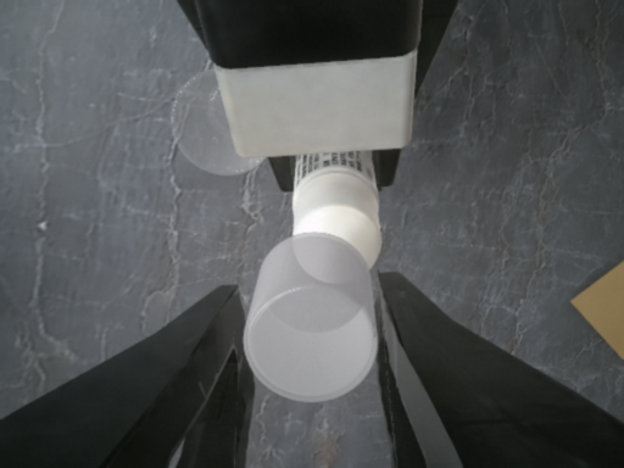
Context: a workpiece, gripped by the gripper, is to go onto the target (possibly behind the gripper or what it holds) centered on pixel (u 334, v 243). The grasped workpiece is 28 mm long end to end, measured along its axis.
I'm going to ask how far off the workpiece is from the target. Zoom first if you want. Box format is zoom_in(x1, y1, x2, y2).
zoom_in(220, 180, 420, 380)
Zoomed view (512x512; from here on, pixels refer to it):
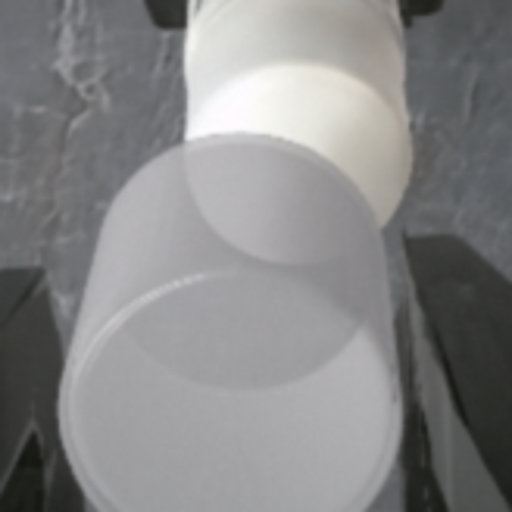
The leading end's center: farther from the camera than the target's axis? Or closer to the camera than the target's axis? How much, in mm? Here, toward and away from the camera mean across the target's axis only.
2.3 mm farther
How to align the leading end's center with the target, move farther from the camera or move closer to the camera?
Closer
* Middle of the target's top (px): (291, 160)
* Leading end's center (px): (241, 268)
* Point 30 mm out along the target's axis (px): (289, 291)
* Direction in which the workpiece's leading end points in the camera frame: [0.03, -0.34, 0.94]
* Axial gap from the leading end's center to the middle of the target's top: 20.9 mm
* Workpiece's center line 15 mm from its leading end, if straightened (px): (234, 346)
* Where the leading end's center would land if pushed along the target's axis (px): (247, 180)
